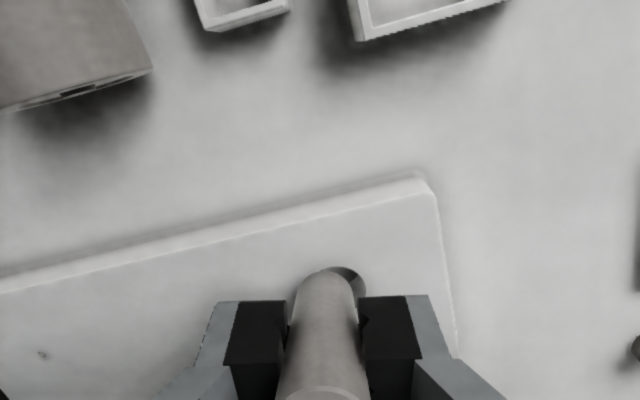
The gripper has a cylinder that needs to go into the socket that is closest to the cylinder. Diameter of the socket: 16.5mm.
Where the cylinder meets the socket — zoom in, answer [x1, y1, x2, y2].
[250, 190, 460, 400]
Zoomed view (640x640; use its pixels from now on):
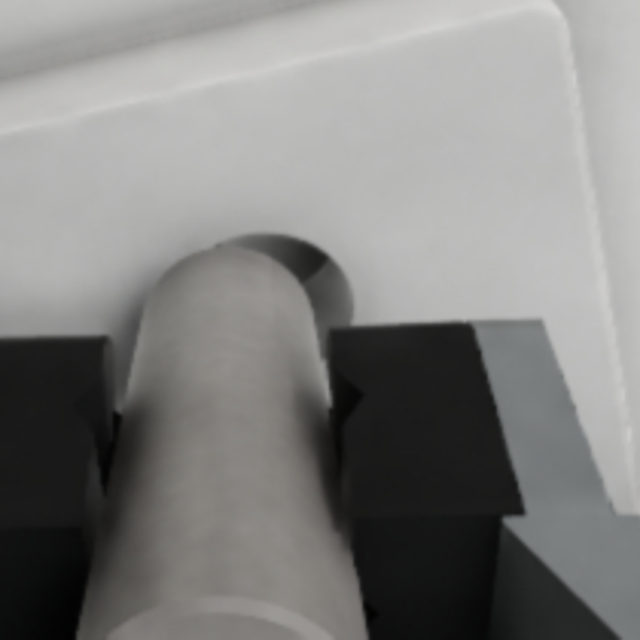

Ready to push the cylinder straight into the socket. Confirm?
Not yet. Tilt the cylinder's back end 15° farther from the camera, pivoting on its leading end. Move the cylinder 3 mm right. Then slide it straight in.

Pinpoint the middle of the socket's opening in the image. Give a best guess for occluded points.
[263, 310]

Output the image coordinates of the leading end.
[227, 327]

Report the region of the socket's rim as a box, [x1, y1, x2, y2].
[175, 236, 351, 379]

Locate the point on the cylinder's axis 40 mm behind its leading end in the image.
[222, 621]

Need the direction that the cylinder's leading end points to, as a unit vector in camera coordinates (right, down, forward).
[0.02, -0.15, 0.99]

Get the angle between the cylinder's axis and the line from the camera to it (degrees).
24°

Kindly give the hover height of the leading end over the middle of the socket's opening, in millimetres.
3 mm

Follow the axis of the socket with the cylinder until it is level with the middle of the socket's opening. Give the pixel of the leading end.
[227, 309]
